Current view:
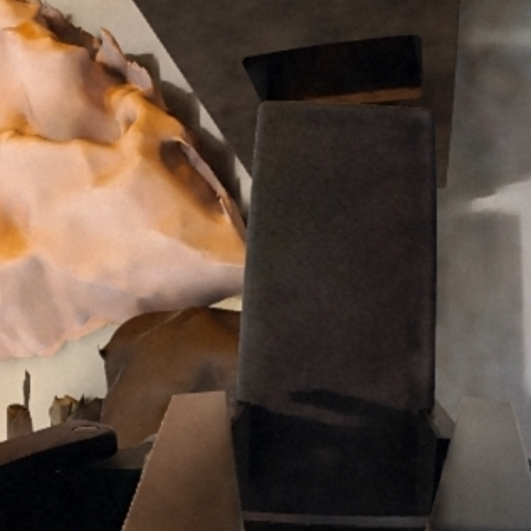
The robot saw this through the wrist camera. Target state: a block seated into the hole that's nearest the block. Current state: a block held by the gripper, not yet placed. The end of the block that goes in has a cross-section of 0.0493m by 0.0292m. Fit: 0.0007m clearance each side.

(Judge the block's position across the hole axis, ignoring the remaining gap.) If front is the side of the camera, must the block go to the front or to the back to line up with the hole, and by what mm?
To the front, 8.3 mm.

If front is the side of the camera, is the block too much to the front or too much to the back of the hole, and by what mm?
Too much to the back, 8.3 mm.

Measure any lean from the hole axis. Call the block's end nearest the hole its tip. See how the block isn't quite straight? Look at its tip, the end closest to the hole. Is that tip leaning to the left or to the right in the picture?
Right

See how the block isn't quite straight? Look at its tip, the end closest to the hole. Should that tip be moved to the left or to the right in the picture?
Left

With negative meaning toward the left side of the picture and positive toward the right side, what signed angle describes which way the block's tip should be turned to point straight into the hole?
-5°

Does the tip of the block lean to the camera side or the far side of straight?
It leans to the camera side, by 6°.

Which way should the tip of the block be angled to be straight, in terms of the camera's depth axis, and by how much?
Away from the camera, 6°

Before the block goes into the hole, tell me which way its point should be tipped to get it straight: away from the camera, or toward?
Away

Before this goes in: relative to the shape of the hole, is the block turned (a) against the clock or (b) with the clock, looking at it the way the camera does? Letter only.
b

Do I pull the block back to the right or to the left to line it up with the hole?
left
